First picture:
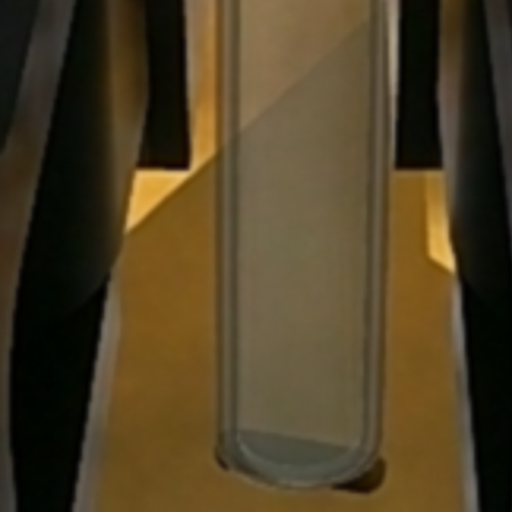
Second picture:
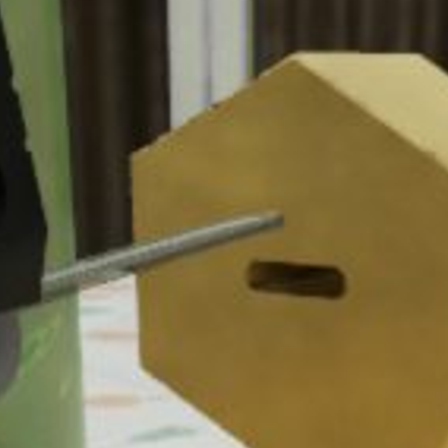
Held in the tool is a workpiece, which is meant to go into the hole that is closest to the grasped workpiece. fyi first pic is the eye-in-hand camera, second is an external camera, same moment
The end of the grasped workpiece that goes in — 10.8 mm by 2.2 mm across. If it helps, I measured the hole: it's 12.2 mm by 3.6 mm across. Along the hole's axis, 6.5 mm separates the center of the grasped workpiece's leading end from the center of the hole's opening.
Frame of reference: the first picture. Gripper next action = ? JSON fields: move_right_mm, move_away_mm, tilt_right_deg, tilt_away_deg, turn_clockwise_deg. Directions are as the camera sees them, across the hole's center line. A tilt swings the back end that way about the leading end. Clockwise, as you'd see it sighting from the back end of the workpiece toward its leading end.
{"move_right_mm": 0.0, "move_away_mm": 6.9, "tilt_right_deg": 0, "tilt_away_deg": -4, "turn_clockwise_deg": 12}
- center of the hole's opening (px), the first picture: [299, 459]
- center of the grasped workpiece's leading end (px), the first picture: [299, 486]
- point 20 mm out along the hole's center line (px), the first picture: [303, 261]
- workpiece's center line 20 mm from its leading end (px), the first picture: [301, 257]
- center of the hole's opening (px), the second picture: [295, 279]
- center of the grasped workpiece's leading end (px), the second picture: [255, 222]
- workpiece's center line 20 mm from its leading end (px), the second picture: [161, 254]
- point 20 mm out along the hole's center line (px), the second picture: [205, 302]
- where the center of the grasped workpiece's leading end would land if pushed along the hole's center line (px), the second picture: [284, 217]
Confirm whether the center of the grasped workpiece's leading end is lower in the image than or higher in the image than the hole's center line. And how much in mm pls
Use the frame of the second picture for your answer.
6.9 mm higher
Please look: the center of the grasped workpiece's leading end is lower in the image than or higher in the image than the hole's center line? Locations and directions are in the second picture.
higher
